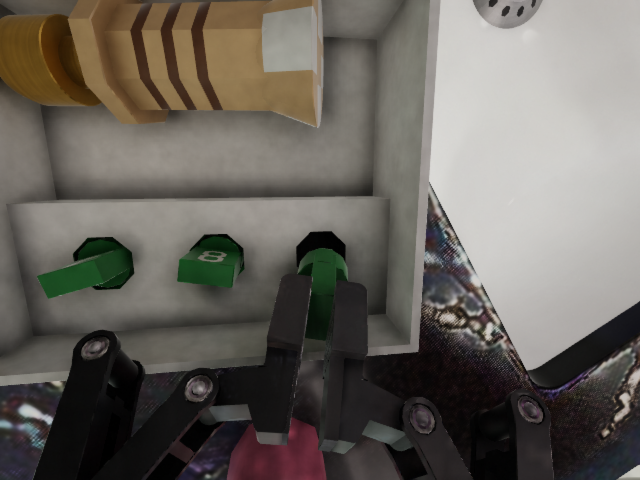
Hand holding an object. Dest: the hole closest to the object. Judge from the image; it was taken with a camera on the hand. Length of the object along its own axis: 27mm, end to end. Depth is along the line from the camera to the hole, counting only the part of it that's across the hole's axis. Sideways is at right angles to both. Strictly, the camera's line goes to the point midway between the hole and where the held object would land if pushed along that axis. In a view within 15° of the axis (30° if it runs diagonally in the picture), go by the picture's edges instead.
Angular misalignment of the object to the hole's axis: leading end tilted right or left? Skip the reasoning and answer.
Right

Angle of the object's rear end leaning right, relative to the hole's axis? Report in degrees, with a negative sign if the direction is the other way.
-16

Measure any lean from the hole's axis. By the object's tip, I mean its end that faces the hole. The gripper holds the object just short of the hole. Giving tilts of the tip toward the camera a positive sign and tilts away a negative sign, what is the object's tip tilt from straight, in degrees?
+8°

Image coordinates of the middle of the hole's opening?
[321, 256]

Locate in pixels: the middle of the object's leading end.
[323, 266]

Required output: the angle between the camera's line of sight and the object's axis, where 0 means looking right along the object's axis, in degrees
31

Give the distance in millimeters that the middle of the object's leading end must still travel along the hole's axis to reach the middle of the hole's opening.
4.3 mm

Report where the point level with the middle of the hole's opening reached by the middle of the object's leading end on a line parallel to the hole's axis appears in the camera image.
[321, 263]

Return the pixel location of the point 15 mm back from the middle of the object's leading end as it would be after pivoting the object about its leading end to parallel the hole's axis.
[330, 280]
